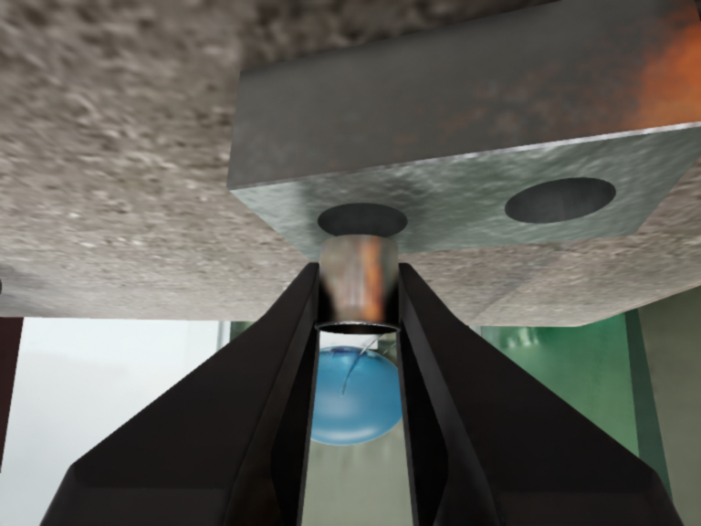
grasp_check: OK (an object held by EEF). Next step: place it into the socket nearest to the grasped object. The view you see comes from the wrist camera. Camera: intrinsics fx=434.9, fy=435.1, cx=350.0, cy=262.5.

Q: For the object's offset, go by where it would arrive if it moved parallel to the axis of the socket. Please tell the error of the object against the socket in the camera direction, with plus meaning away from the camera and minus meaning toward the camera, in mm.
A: +7 mm
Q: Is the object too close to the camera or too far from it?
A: Too far
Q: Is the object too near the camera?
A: No
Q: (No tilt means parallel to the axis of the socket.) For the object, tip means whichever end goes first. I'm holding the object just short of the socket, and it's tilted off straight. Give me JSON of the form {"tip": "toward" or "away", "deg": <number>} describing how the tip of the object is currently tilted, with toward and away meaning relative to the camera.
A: {"tip": "toward", "deg": 3}
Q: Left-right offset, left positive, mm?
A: 1 mm
